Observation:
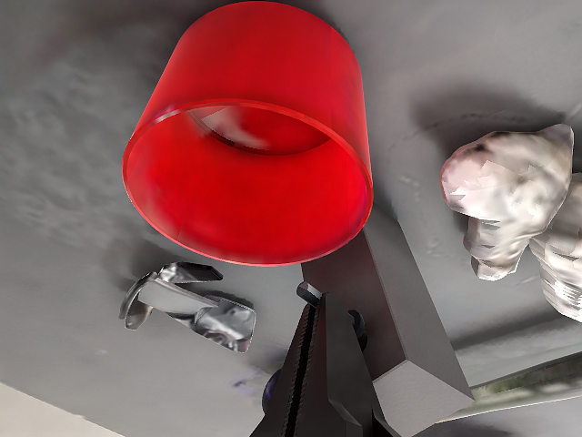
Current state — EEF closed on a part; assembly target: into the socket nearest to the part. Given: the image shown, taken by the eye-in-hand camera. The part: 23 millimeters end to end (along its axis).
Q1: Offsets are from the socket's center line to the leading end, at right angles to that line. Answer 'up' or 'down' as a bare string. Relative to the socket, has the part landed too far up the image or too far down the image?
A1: up
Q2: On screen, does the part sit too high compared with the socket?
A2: Yes
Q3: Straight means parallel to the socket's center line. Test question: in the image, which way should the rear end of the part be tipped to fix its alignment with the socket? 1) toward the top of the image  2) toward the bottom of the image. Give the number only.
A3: 2
